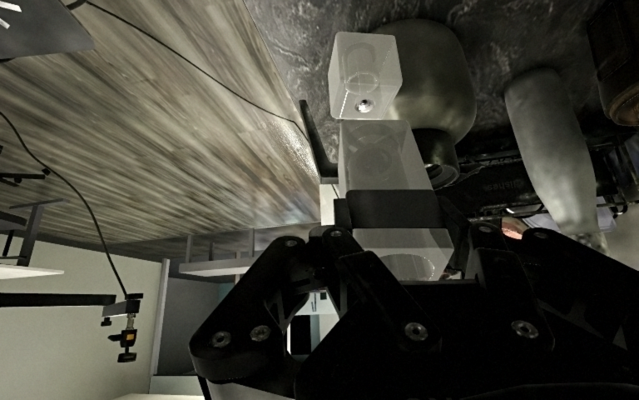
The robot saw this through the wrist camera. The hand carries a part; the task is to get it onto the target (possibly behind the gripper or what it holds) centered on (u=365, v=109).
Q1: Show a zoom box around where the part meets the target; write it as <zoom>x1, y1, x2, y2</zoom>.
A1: <zoom>320, 70, 440, 190</zoom>
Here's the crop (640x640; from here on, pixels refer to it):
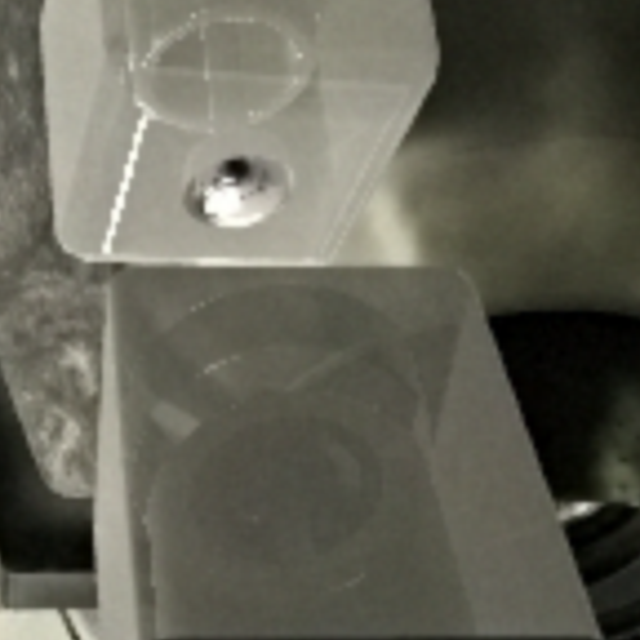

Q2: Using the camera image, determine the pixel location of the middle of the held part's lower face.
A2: (269, 411)

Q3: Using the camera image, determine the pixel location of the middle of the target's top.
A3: (240, 209)

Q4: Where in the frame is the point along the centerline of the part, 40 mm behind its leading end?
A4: (308, 613)

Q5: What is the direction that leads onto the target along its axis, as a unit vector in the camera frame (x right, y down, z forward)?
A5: [-0.05, -0.94, 0.34]

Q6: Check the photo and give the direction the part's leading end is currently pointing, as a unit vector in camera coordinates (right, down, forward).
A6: [0.00, -0.73, 0.68]

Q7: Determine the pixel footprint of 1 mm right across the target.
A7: 7.0

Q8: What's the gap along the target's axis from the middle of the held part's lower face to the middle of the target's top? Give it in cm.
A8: 3.35 cm

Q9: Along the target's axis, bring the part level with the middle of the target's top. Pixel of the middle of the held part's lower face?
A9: (245, 207)

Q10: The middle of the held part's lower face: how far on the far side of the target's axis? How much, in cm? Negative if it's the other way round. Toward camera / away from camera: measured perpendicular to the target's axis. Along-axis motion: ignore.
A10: -0.03

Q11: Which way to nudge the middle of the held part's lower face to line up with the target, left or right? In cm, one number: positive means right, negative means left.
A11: -0.07

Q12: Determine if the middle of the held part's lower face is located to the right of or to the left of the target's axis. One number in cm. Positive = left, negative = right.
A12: -0.07

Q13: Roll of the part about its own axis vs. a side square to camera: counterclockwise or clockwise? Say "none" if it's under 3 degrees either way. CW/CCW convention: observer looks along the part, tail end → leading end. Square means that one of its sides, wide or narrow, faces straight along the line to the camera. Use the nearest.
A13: Clockwise

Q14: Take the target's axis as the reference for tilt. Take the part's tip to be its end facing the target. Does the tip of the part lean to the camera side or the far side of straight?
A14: It leans to the far side, by 24°.

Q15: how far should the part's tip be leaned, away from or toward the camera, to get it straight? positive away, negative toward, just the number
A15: -24°
